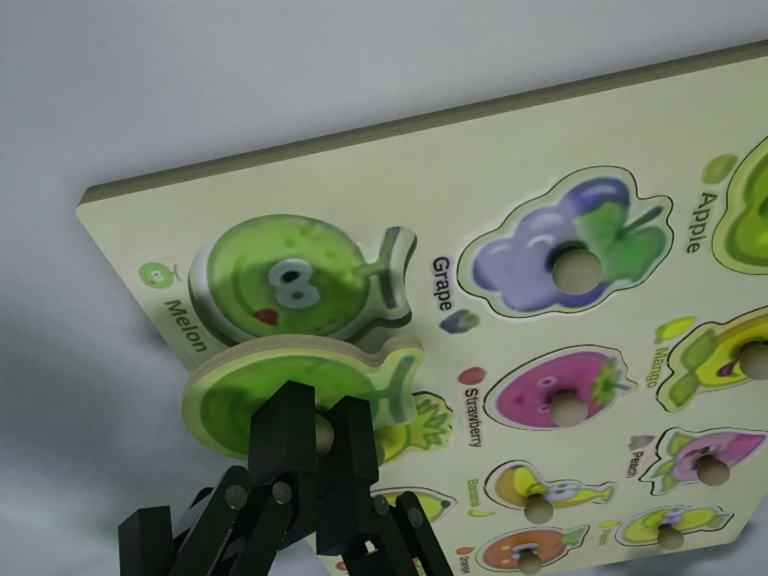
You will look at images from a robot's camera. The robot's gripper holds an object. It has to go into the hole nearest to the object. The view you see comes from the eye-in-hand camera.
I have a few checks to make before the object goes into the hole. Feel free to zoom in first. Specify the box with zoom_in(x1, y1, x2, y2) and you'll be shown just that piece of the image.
zoom_in(60, 140, 450, 530)
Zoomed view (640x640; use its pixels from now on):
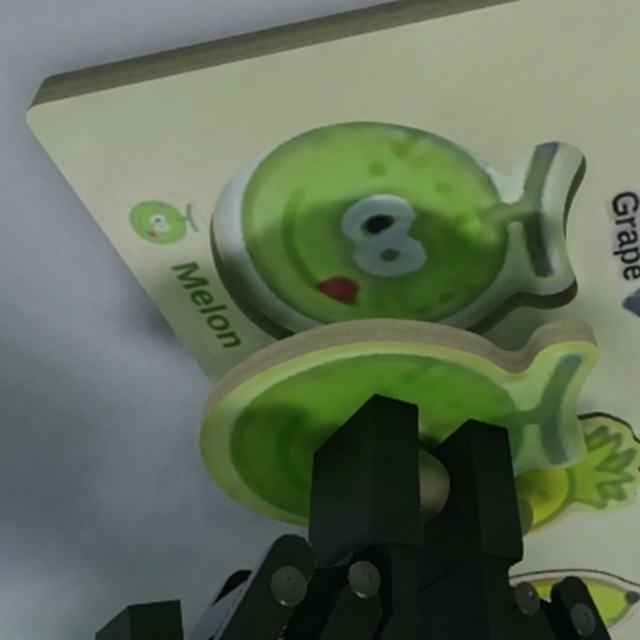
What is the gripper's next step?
Swing the object's back end 3.8° left and 3.8° closer to the camera, pivoting on its leading end. Move the object 12.4 mm closer to the camera. Then slide it straight in.
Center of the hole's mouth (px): [413, 250]
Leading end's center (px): [415, 415]
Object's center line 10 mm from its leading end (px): [421, 473]
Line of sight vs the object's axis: 58.0°
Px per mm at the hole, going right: 6.1
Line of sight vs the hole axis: 44.0°
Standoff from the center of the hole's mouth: 24.0 mm
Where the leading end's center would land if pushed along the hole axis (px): [413, 301]
